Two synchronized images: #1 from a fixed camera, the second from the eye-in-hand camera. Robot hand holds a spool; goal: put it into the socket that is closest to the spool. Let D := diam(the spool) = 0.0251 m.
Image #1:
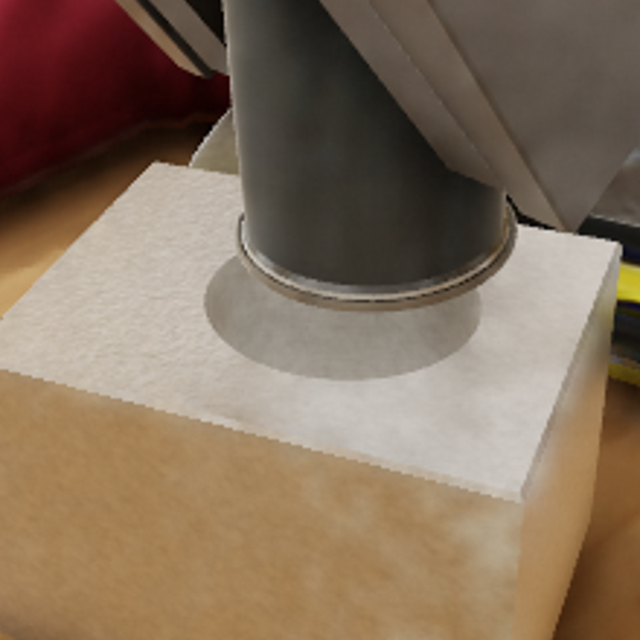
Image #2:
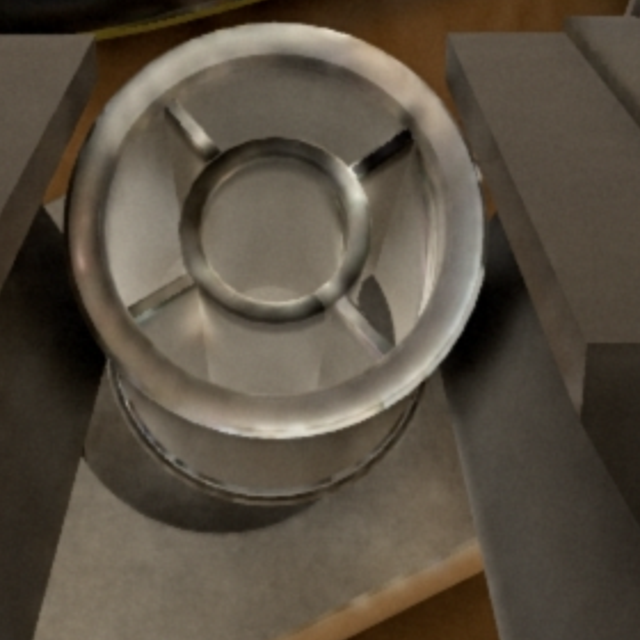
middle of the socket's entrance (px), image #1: (340, 299)
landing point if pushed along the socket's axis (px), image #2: (267, 374)
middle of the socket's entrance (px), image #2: (220, 376)
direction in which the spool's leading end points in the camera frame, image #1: [0.15, 0.86, 0.50]
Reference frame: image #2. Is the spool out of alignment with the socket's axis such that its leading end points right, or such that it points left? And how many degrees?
0°
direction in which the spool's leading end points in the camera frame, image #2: [0.00, 0.11, 0.99]
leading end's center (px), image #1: (373, 231)
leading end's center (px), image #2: (269, 343)
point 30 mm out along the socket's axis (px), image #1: (343, 8)
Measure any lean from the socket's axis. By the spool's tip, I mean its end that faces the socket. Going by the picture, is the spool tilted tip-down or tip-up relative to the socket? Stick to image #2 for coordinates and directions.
tip-up
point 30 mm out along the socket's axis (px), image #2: (214, 257)
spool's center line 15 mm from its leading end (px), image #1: (366, 86)
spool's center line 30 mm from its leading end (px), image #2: (274, 241)
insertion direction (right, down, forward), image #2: [-0.01, 0.18, 0.98]
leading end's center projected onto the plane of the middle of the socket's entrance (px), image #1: (371, 315)
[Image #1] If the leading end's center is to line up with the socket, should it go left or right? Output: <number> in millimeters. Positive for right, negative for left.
-2.9
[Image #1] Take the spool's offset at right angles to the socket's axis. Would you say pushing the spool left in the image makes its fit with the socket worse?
No
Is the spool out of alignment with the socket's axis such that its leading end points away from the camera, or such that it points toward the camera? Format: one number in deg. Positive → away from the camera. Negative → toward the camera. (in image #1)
3
